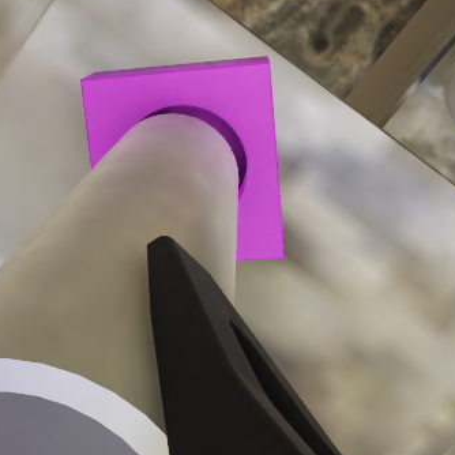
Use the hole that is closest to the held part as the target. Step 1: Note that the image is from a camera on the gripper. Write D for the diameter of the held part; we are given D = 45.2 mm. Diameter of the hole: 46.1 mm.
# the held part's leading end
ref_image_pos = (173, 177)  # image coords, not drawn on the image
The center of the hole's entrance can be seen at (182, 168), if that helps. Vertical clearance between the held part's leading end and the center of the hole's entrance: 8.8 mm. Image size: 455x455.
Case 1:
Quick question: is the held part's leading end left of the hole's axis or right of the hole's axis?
Left
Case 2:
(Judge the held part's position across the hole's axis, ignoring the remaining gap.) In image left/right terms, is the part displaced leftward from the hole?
Yes
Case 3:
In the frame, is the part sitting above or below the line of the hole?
Below
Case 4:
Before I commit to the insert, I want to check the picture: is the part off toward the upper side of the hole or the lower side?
It's off toward the lower side in the picture.
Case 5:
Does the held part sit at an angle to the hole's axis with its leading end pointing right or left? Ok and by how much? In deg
Right, 0.4 deg
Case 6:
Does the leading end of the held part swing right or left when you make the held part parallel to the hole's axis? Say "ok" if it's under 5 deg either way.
ok
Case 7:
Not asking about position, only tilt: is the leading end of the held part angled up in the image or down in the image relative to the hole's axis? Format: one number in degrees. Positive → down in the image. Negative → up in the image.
0.4
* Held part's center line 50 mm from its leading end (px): (154, 222)
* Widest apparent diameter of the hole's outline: 129 px
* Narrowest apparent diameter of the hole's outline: 123 px
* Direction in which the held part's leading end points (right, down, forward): [0.14, -0.16, 0.98]
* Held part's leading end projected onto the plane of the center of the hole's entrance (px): (175, 171)
